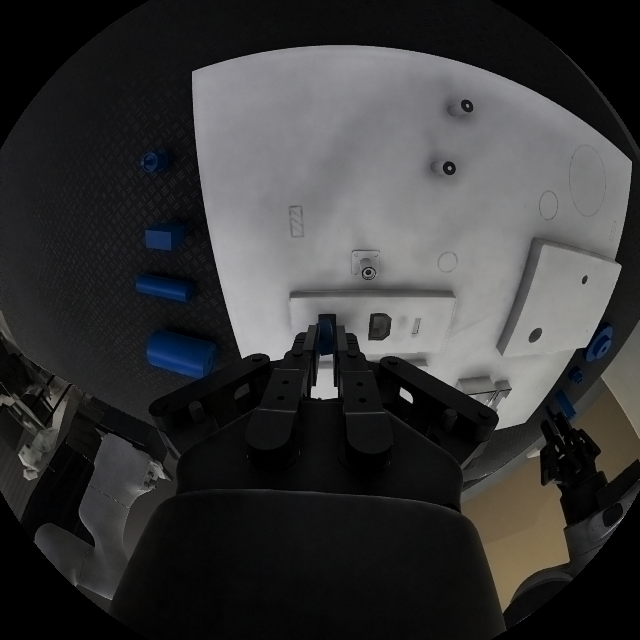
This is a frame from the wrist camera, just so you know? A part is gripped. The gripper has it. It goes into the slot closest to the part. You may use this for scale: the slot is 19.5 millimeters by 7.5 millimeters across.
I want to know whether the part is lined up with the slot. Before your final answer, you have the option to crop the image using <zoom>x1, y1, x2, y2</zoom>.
<zoom>270, 280, 370, 380</zoom>
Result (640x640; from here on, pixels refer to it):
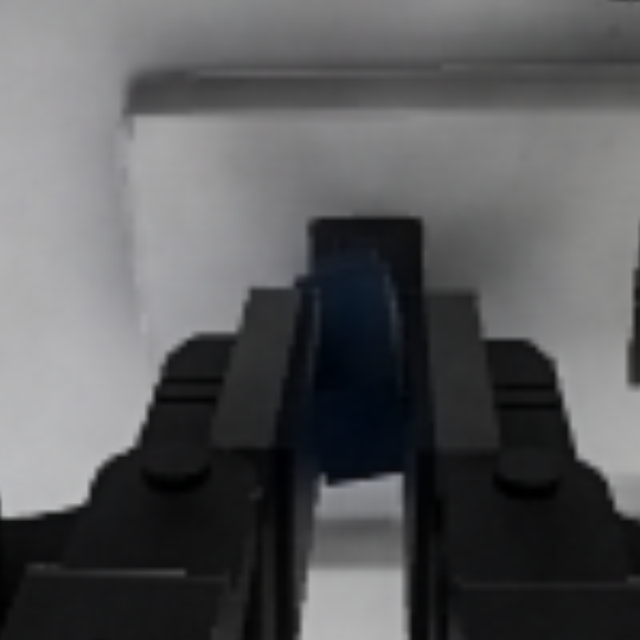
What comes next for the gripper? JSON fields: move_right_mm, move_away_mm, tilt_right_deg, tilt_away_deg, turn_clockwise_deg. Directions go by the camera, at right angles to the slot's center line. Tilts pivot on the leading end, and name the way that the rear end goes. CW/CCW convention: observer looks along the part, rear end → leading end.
{"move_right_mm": 0.4, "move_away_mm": -0.1, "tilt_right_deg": 0, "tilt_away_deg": 15, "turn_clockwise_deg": 11}
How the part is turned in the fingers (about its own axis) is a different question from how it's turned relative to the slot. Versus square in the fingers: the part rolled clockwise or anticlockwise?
Anticlockwise
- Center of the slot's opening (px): [368, 310]
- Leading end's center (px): [363, 328]
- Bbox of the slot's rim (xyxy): [331, 236, 402, 379]
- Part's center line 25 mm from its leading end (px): [359, 428]
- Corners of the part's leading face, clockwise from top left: [314, 256], [375, 244], [410, 398], [352, 409]
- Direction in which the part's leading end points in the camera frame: [0.04, -0.33, 0.94]
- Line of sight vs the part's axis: 22°
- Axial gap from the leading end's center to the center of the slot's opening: 3.2 mm
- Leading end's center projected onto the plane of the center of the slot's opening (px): [364, 310]
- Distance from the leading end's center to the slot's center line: 0.5 mm
